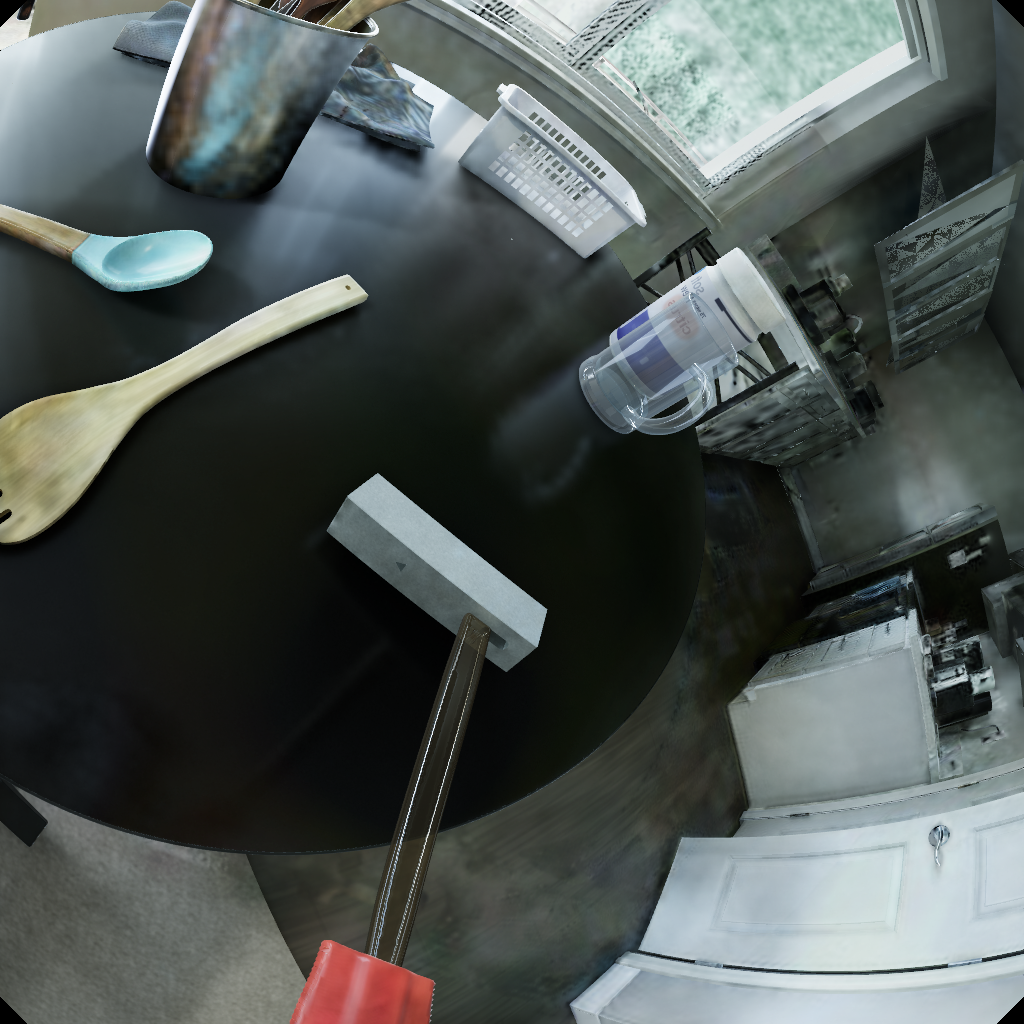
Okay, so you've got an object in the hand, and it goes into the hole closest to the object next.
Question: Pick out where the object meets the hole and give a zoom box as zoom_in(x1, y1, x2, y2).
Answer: zoom_in(410, 580, 540, 710)
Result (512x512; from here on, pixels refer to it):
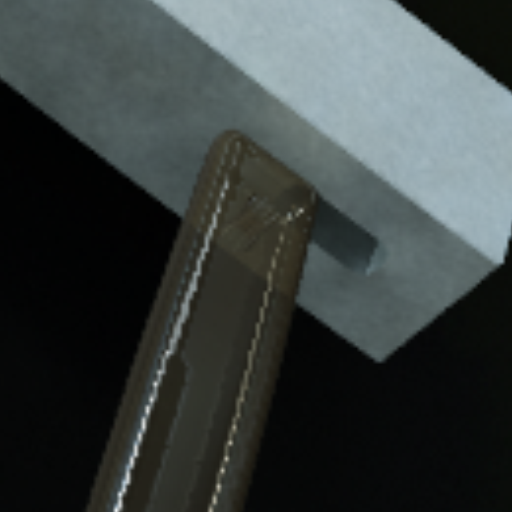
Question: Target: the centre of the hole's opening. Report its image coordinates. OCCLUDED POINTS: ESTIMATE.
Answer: (330, 230)
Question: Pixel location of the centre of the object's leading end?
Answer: (265, 166)
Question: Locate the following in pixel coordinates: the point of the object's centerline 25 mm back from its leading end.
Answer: (234, 278)
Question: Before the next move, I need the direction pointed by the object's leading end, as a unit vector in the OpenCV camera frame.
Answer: [0.09, -0.34, 0.94]
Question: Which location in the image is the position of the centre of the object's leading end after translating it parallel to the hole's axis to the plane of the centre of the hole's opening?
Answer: (269, 157)
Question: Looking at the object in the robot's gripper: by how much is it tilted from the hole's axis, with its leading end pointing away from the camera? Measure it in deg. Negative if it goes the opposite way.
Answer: 6
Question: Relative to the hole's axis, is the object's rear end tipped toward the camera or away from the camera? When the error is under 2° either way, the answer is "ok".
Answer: toward
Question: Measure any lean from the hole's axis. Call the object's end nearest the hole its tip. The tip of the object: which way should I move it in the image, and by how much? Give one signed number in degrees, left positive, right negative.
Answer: -5°
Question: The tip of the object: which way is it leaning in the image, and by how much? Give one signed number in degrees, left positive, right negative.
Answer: 5°
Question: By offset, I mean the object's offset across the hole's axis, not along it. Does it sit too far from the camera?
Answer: No.
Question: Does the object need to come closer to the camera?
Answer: No.
